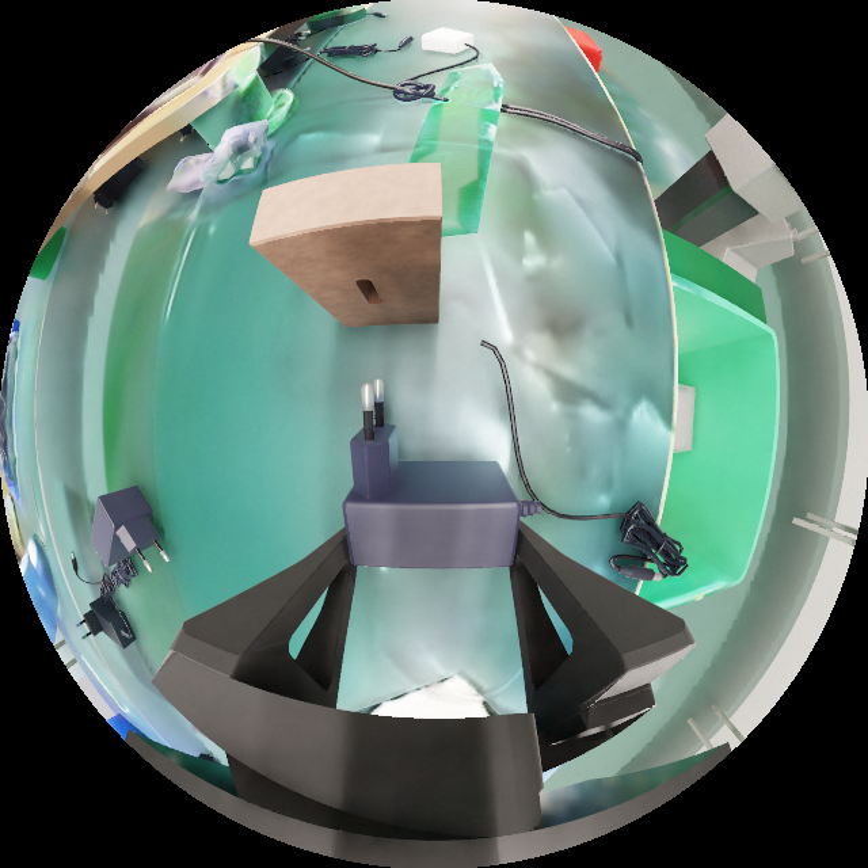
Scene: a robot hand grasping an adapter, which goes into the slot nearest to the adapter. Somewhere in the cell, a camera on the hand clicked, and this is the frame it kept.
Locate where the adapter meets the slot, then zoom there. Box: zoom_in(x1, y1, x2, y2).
zoom_in(90, 110, 590, 610)
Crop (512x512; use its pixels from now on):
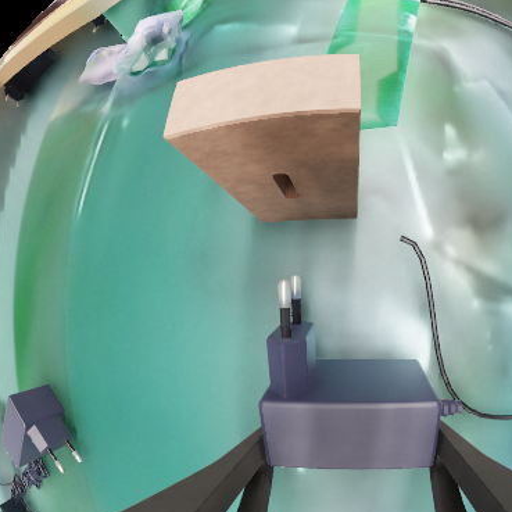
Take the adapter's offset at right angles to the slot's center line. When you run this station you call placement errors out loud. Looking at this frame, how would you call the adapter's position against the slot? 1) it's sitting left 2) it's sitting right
2
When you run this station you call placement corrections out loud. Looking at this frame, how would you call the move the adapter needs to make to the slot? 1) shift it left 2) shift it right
1
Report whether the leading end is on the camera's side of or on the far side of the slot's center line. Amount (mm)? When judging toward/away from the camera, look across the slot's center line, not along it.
5 mm to the far side
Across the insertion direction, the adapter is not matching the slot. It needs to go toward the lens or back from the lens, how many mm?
Toward the lens, 5 mm.
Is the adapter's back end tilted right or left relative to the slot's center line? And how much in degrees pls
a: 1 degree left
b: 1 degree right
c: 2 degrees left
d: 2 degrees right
d
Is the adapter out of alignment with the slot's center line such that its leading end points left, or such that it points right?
Left
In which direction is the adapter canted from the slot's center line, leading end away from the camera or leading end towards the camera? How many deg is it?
10 degrees towards
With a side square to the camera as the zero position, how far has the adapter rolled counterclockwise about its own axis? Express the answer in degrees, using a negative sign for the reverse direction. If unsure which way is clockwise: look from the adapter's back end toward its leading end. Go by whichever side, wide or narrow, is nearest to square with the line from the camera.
+12
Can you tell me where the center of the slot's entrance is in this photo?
[286, 187]
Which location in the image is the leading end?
[290, 276]
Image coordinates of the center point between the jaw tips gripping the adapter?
[350, 435]
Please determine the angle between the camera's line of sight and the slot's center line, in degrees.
68
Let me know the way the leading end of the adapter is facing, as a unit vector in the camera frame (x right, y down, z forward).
[0.00, -0.97, -0.26]
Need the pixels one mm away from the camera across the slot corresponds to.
1.0
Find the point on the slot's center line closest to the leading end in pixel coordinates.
[284, 275]
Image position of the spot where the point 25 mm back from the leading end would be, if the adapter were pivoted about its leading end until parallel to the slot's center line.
[291, 348]
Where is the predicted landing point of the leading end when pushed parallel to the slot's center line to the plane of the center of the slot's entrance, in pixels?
[291, 191]
